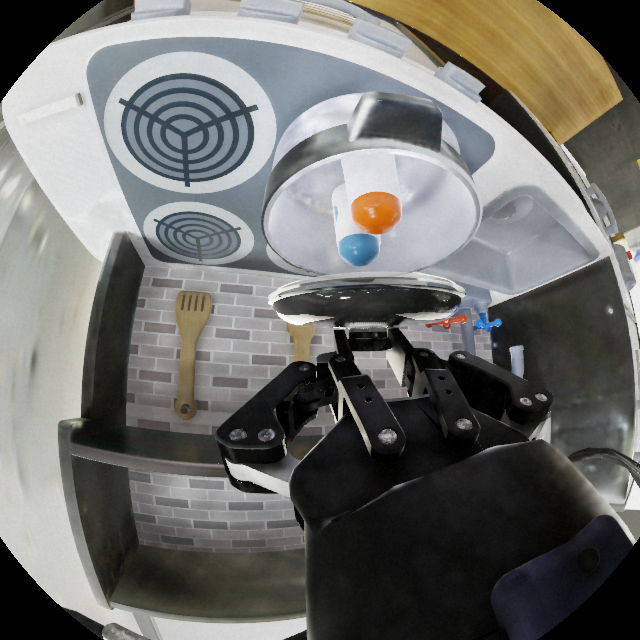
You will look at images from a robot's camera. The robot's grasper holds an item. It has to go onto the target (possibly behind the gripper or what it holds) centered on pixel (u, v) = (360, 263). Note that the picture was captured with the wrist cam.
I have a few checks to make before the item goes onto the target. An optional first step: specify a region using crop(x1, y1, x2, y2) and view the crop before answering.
crop(250, 160, 520, 430)
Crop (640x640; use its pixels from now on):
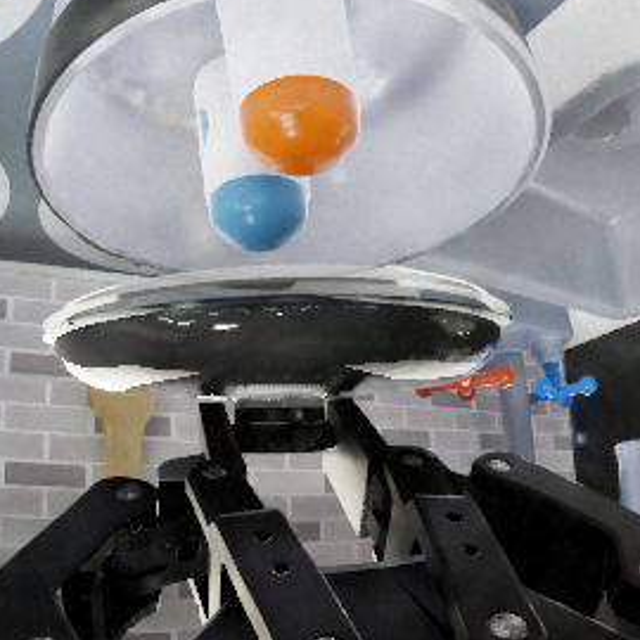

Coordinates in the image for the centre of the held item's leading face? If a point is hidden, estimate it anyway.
(276, 318)

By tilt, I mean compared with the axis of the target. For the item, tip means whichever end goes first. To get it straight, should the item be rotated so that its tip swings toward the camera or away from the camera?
Away from the camera

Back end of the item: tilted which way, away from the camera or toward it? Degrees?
Away from the camera, 11.1°

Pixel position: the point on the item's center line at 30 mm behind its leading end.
(279, 432)

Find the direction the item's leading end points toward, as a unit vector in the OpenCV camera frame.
[-0.01, -1.00, 0.08]

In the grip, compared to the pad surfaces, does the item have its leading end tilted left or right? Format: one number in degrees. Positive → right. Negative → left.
1.4

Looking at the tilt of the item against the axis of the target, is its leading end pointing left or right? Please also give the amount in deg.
right, 1.5 degrees

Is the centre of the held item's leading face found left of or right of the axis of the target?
right

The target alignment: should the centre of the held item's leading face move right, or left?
left

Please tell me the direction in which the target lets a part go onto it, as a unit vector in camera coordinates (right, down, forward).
[0.00, -0.96, 0.27]

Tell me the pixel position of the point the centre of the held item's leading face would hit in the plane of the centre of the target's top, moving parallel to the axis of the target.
(271, 246)

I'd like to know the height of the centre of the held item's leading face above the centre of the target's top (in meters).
0.0214 m

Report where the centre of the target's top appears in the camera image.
(261, 244)
